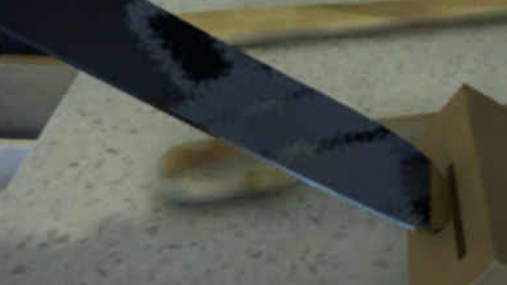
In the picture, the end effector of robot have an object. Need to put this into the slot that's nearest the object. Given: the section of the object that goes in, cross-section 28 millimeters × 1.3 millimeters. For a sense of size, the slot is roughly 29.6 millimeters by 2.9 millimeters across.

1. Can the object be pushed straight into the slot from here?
No. Roll the object 3.3° counterclockwise, as seen from its back end. Move the object 2 mm towards the camera. Then push it straight in.
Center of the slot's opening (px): (455, 207)
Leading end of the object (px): (452, 203)
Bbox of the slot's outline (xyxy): [446, 163, 465, 258]
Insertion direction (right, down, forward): [0.83, 0.45, 0.34]
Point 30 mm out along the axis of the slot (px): (336, 148)
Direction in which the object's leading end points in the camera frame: [0.83, 0.44, 0.34]
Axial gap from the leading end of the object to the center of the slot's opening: 0 mm
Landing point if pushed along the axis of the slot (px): (453, 204)
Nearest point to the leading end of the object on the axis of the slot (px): (454, 207)
